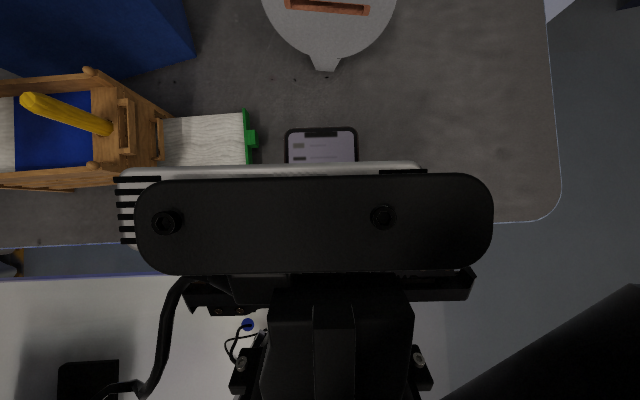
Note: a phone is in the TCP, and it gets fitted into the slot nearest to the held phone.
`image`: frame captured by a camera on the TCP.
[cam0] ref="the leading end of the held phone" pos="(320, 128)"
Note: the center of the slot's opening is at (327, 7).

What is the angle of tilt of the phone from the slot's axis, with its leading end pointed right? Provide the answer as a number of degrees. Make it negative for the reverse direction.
-7
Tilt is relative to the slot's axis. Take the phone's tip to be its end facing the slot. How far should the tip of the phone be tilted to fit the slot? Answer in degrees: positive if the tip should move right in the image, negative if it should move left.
+7°
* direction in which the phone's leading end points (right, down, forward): [-0.03, -1.00, 0.05]
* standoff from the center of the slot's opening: 134 mm
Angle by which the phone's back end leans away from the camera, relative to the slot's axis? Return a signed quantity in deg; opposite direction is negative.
-1
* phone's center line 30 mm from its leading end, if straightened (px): (318, 155)
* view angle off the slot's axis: 42 degrees
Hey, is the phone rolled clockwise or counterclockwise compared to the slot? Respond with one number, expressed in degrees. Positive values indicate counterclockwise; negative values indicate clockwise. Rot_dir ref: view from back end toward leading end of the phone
1
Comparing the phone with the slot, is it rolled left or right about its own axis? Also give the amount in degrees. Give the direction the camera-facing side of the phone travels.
left, 1 degree
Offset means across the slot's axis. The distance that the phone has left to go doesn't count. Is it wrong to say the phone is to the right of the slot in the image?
No
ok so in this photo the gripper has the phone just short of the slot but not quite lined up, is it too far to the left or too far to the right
too far to the right
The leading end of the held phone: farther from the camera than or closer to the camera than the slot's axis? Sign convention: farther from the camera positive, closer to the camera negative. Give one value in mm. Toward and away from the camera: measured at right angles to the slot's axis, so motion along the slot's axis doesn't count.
2
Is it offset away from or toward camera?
Away
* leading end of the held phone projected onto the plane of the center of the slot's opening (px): (331, 9)
